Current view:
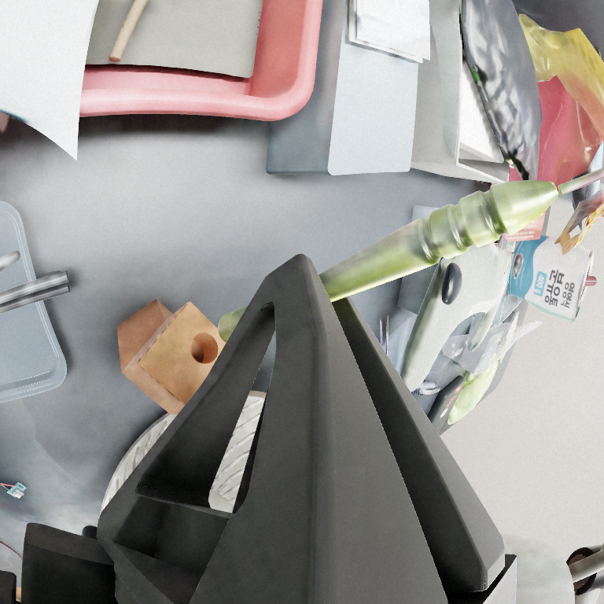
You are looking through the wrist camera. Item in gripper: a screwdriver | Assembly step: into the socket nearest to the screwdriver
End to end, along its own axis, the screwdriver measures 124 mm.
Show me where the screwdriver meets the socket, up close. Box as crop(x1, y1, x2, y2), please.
crop(170, 290, 270, 390)
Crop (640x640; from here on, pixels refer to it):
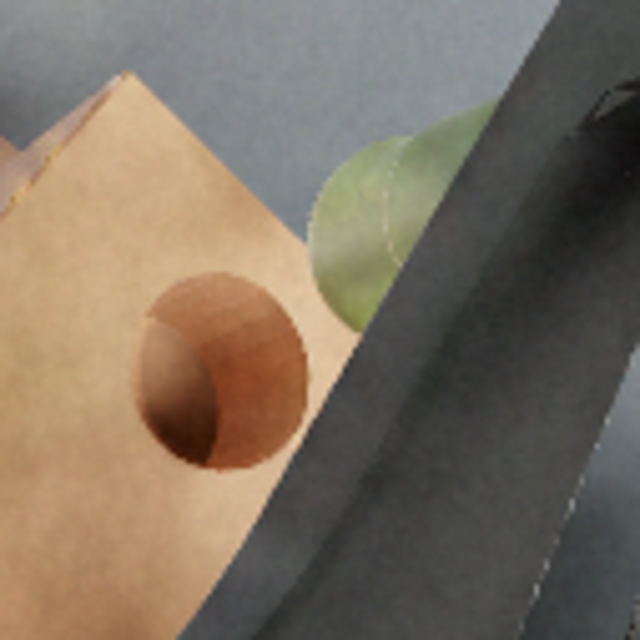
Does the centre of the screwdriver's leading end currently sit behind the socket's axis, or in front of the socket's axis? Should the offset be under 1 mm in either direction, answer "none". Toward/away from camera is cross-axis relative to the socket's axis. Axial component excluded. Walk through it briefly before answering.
Leading end at [382, 253], socket at [220, 370]
Gap along the axis ≈ 15.0 mm
Pushed straight in, it lands at [258, 310]
Its miss has a component of 59.4 px away from the viewer
Scale that way ≈ 14.79 px/mm
Offset = 59.4 / 14.79 = 4.0 mm
=> Behind
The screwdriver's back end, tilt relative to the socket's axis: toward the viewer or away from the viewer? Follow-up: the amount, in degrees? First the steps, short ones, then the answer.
If it were straight, the screwdriver would be seen about 33° from end-on
It's seen about 34° from end-on
Its back end leans 34 - 33 = 1° away from the viewer, so its leading end points toward the viewer
=> 1° away
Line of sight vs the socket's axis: 27°
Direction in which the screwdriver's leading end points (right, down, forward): [-0.69, 0.29, 0.66]
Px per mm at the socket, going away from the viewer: 15.0
